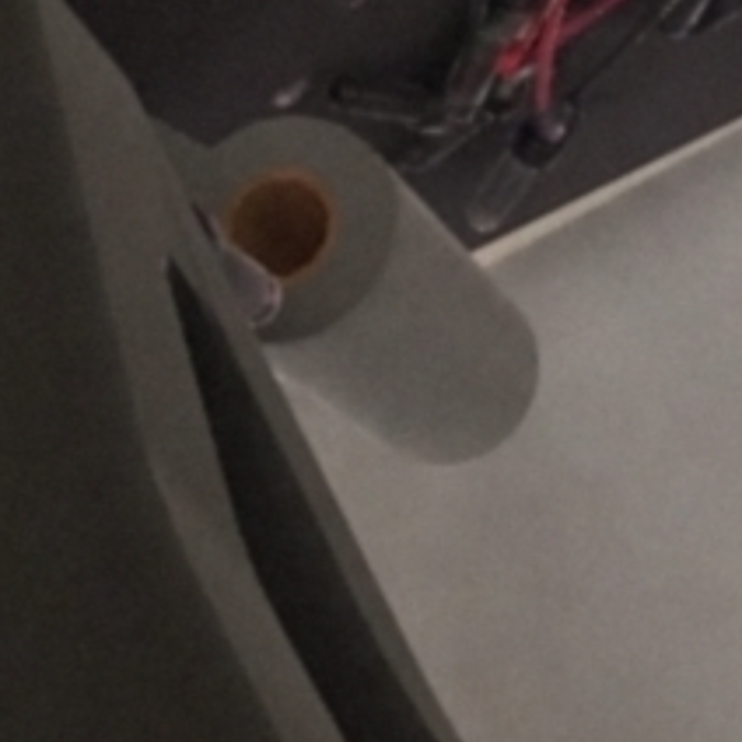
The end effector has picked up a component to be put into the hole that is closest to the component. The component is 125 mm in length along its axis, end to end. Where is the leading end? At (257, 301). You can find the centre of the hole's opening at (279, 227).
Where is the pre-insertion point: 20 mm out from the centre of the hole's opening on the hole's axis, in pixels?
(164, 127)

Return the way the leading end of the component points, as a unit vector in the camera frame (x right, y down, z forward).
[0.49, 0.34, 0.80]

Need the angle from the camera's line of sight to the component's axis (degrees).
27 degrees

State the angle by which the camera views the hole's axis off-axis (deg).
28 degrees

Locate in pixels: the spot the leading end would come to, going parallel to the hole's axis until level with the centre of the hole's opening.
(317, 347)

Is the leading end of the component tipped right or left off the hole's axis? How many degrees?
Right, 1 degree

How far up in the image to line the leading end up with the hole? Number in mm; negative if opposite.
9.0
